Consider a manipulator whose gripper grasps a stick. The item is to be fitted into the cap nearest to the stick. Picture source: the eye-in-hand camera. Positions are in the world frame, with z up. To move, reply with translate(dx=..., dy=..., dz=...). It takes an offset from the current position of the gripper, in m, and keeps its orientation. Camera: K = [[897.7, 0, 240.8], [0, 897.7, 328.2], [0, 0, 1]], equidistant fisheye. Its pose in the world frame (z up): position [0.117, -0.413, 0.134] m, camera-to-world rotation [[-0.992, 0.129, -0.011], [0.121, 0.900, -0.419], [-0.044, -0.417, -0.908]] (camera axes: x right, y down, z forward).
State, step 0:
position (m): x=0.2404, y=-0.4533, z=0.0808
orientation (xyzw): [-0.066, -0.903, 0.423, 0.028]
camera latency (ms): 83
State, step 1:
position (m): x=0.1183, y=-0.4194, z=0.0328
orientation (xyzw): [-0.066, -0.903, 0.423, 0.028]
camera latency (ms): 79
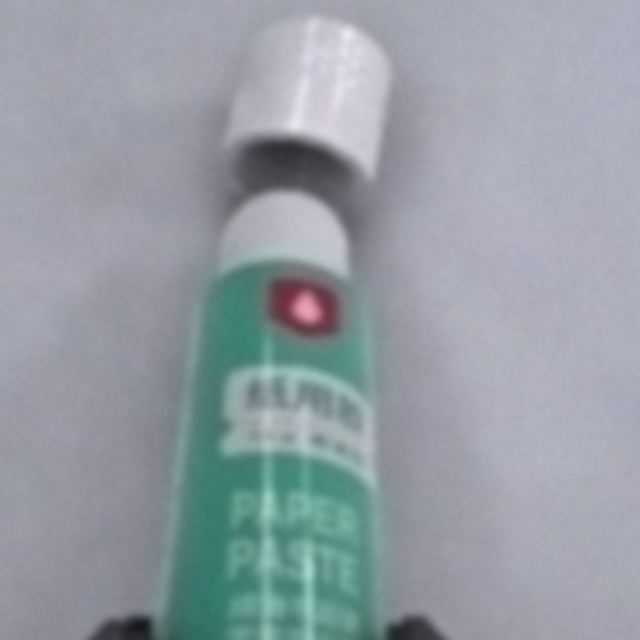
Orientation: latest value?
[-0.066, -0.903, 0.423, 0.028]
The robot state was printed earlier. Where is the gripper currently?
x=0.1183, y=-0.4194, z=0.0328
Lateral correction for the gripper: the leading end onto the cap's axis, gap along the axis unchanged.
translate(dx=0.0004, dy=-0.0001, dz=0.0010)
